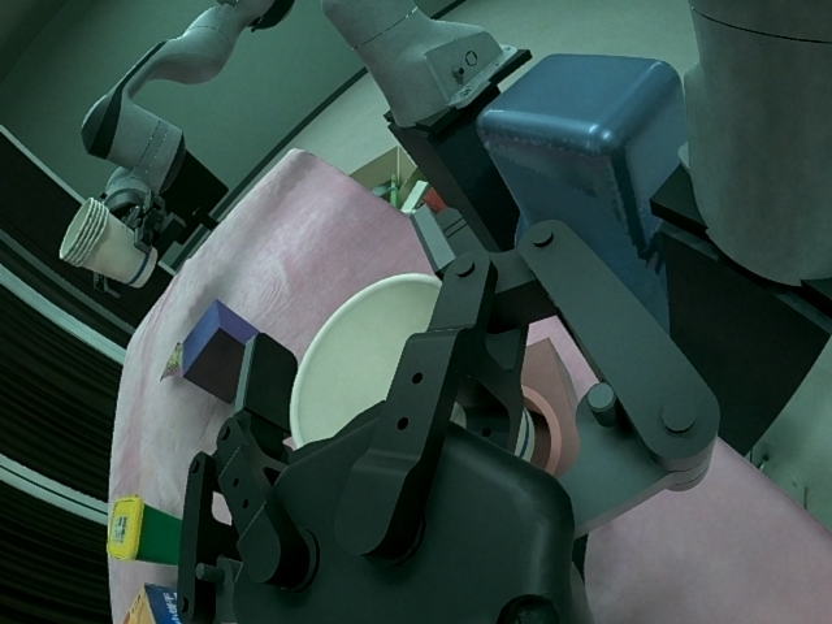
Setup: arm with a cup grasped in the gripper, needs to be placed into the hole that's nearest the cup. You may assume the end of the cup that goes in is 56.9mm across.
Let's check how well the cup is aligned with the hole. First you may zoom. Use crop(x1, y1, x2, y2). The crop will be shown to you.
crop(280, 284, 620, 624)
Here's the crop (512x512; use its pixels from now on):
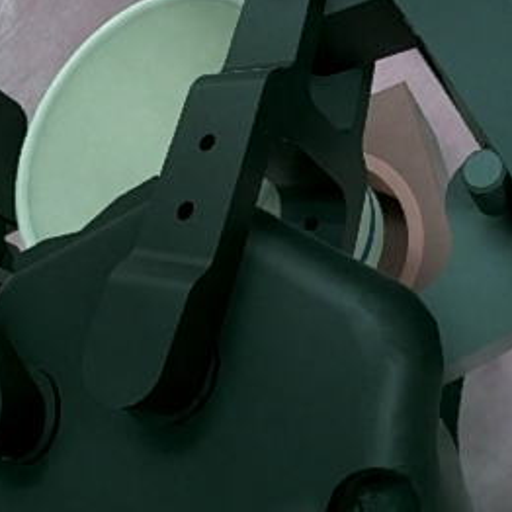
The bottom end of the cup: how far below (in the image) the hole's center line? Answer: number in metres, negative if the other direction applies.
-0.0010
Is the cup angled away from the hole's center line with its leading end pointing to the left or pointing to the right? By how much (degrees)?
1.4° right
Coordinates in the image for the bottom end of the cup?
[305, 240]
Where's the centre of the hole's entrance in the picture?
[318, 246]
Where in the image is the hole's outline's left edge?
[237, 263]
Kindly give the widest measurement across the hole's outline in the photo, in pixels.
184
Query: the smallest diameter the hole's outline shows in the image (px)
160
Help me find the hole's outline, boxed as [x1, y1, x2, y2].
[238, 161, 408, 337]
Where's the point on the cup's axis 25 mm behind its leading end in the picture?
[267, 217]
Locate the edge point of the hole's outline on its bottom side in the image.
[325, 336]
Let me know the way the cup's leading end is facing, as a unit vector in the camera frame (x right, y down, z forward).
[0.55, 0.52, 0.65]
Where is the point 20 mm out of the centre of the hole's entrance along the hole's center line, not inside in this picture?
[292, 229]
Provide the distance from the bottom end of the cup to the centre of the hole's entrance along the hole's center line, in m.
0.0052
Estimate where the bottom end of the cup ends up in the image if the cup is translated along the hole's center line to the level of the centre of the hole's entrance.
[311, 245]
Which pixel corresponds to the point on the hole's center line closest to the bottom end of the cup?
[312, 242]
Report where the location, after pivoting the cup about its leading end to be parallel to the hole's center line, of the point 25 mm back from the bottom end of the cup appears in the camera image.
[269, 217]
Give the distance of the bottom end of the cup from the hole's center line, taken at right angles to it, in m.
0.0025
